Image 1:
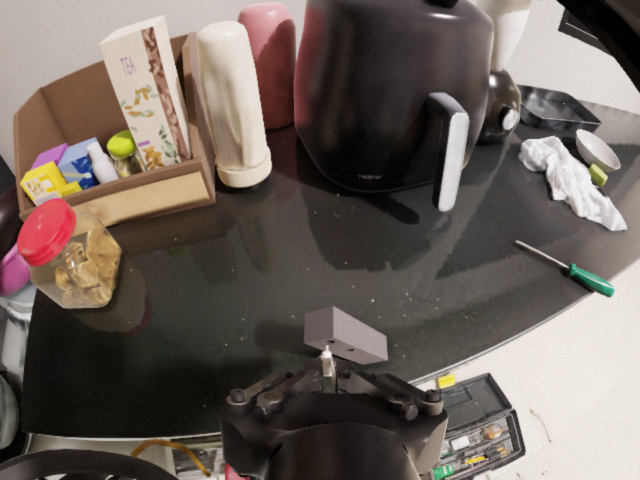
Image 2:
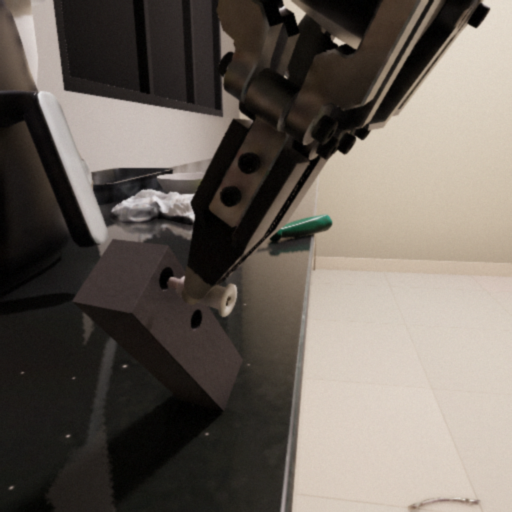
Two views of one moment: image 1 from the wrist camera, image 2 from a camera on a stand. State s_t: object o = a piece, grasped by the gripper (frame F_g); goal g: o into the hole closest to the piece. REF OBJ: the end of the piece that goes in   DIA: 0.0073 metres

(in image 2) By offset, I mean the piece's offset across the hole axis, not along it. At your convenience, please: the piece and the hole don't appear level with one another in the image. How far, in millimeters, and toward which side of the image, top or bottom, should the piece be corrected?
Toward the top, 1 mm

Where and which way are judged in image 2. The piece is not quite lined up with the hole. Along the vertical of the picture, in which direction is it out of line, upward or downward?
Downward

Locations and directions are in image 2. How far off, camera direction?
2 mm too close to the camera.

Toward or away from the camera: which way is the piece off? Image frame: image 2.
Toward the camera

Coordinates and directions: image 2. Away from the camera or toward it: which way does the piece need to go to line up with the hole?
away

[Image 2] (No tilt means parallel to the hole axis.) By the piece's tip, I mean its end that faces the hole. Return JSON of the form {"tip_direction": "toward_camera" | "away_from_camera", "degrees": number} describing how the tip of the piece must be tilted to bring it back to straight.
{"tip_direction": "away_from_camera", "degrees": 4}

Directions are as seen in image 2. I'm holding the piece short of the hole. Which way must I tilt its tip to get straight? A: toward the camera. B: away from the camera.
B

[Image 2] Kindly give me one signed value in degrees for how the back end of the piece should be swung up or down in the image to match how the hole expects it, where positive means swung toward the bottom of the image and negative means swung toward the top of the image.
-8°

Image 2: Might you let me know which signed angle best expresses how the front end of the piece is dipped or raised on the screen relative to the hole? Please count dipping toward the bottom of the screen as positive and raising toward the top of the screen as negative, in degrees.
-8°

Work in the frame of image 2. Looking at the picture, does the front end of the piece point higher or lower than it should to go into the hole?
higher
